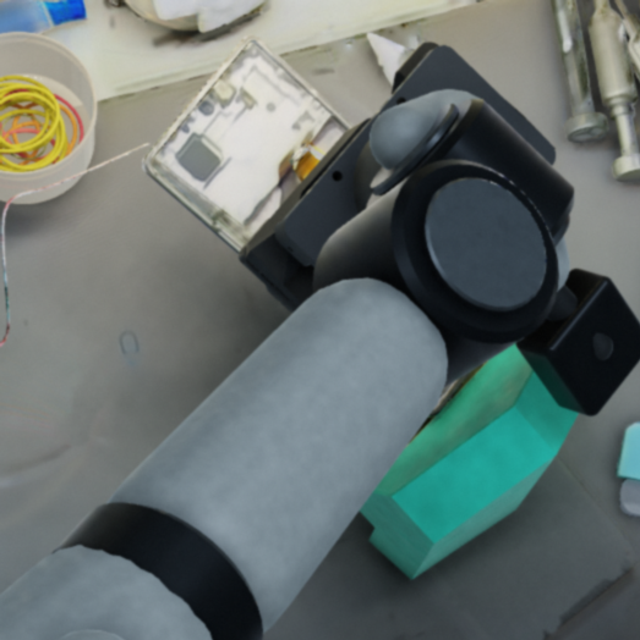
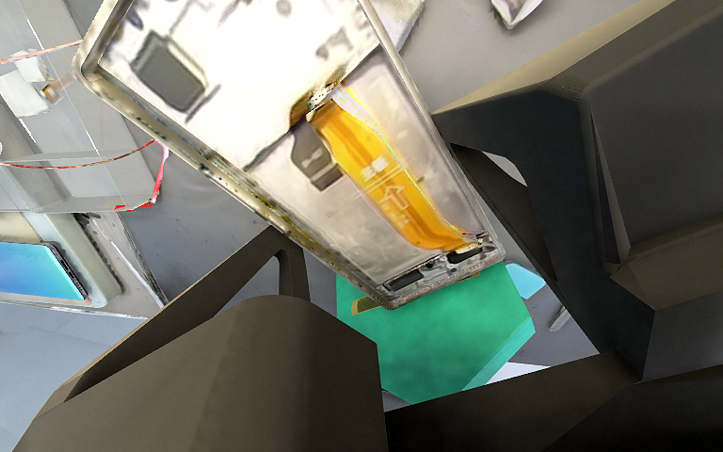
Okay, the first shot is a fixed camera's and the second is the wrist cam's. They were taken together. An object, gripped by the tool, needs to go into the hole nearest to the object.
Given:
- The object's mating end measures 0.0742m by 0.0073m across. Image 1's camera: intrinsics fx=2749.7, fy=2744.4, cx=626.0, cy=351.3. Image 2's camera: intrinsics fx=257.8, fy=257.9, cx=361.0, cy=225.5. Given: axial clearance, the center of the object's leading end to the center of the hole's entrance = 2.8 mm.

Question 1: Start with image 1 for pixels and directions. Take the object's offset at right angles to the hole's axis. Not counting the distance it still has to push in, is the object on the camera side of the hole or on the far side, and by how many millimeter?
On the far side, 1.7 mm.
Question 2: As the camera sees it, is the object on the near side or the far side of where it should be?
the far side
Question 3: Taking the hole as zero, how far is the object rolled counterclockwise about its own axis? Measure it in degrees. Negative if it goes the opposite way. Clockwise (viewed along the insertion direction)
5
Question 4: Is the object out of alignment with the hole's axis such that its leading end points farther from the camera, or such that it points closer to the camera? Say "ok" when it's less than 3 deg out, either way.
closer
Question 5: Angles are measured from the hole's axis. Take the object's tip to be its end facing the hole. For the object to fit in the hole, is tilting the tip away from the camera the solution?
Yes
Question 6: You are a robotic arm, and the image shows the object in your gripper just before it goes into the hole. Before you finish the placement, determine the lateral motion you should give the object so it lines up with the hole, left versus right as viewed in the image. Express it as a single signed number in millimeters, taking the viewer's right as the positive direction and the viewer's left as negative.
-21.5 mm
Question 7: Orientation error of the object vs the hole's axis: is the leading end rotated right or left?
right
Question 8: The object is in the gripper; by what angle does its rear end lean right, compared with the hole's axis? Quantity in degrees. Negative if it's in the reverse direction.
-7
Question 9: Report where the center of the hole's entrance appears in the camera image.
(449, 395)
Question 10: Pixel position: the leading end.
(482, 356)
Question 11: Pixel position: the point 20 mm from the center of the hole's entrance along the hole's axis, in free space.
(419, 362)
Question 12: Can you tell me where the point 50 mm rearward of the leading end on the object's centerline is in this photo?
(395, 278)
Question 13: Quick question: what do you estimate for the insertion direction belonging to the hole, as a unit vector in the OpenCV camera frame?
[0.61, 0.71, 0.35]
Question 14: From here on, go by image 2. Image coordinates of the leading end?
(441, 283)
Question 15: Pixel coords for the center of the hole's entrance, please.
(408, 289)
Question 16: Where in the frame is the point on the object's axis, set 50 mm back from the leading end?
(395, 233)
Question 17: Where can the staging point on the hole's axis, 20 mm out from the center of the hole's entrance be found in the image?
(394, 277)
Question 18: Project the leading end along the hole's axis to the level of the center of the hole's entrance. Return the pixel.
(443, 285)
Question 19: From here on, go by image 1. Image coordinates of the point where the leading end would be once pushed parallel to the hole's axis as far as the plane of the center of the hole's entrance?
(486, 361)
